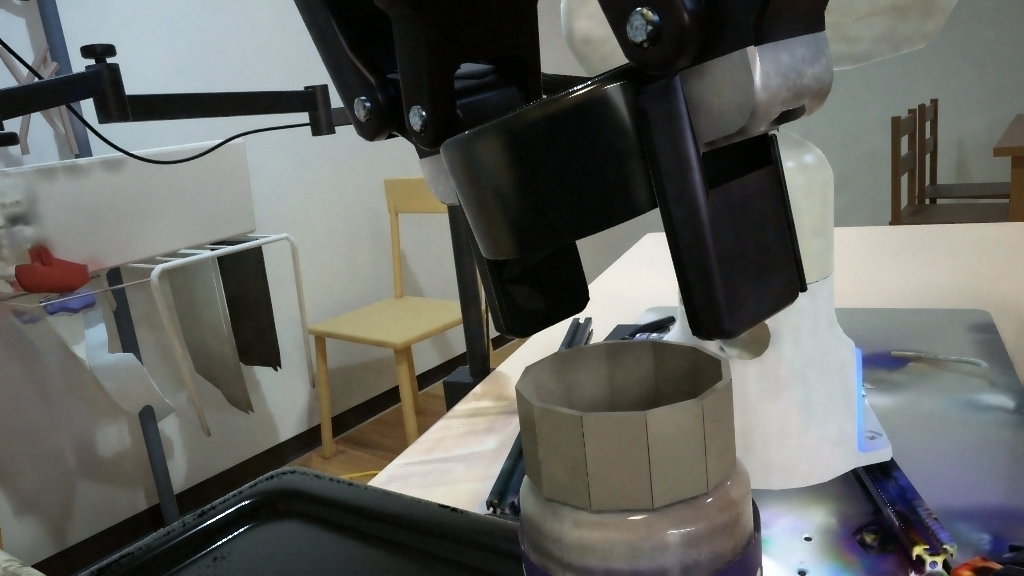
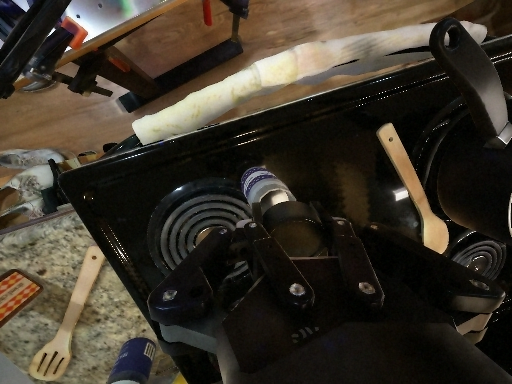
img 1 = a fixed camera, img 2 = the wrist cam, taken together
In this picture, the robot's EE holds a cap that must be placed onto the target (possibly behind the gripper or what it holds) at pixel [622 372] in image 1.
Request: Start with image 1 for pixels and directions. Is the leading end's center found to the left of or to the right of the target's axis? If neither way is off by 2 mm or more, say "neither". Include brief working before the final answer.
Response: Leading end at (602, 209), target at (622, 372)
Gap along the axis ≈ 30.5 mm
Pushed straight on, it lands at (616, 376)
Its miss has a component of 5.7 px left
Scale that way ≈ 5.54 px/mm
Offset = 5.7 / 5.54 = 1.0 mm
So: neither
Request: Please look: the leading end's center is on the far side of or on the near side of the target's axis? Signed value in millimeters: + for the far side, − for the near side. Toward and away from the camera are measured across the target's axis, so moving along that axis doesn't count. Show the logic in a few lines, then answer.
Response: Image 1: leading end at (602, 209), target at (622, 372)
Image 2: leading end at (288, 224), target at (277, 208)
Let g be the gap along the axis, d the offset away from image 1's camera, and s the offset to the right in image 1
s ≈ -1.0 mm
In image 1 it looks 28.0 mm out along the axis: 0.94 g + 0.35 d = 28.0
In image 2 it looks 15.2 mm out along the axis: 0.45 g - 0.89 d - 0.13 s = 15.2
Solving: g = 30.4 mm, d = -1.6 mm
So: -1.6
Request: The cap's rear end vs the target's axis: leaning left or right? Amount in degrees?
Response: Left, 14°
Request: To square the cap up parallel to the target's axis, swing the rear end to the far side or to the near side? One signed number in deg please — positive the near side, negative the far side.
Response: -3
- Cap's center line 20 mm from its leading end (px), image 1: (562, 97)
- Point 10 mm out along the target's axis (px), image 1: (617, 320)
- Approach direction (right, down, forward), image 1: [0.12, 0.97, 0.23]
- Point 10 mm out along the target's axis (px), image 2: (280, 212)
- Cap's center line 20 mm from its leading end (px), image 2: (294, 242)
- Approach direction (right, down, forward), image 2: [-0.18, -0.27, 0.95]
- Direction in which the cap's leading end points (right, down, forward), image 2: [-0.04, -0.47, 0.88]
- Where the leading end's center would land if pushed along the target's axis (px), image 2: (277, 210)
